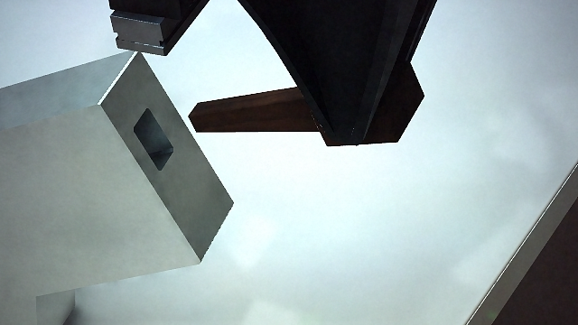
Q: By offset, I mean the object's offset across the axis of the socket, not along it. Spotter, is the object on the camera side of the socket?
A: Yes

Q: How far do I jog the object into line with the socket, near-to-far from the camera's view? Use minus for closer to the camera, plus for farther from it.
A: +3.1 mm

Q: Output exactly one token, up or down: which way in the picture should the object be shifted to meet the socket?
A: down

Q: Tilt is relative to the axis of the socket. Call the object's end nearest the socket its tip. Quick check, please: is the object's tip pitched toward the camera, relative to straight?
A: No

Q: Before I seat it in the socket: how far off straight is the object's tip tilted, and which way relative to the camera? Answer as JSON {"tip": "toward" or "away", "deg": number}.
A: {"tip": "away", "deg": 2.5}

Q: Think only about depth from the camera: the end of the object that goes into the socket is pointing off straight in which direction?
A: Away from the camera

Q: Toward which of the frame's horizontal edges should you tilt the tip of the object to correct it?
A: Toward the bottom edge
